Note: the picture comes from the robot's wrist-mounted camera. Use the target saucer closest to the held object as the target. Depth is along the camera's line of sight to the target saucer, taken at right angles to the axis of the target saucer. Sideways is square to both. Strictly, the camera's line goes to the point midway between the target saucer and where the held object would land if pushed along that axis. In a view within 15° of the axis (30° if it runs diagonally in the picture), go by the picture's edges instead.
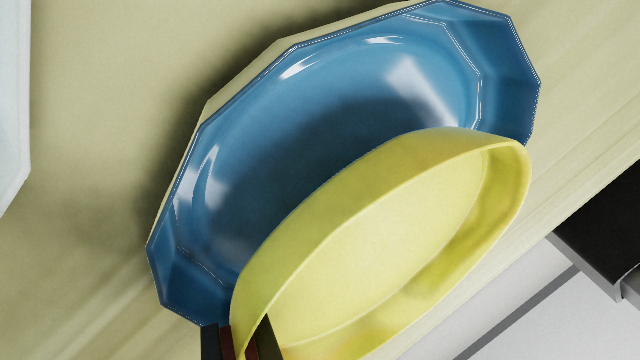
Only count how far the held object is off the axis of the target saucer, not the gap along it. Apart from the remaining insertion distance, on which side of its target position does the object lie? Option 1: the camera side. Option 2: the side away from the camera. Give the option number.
2
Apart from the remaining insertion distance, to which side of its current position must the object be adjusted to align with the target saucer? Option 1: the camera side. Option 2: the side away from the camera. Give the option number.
1
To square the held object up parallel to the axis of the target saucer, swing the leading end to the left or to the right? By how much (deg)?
right, 4°
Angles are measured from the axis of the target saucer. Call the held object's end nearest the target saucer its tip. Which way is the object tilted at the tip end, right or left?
Left
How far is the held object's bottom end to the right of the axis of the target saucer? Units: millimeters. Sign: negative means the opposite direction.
-7.6
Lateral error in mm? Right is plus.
-7.6 mm
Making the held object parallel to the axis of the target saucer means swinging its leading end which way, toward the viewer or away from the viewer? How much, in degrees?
away, 5°
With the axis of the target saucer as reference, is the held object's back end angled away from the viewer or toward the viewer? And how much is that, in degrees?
away, 5°
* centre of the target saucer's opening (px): [370, 213]
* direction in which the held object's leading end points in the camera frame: [-0.52, -0.64, 0.57]
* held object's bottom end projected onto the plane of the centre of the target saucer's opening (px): [357, 233]
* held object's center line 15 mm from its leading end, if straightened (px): [393, 283]
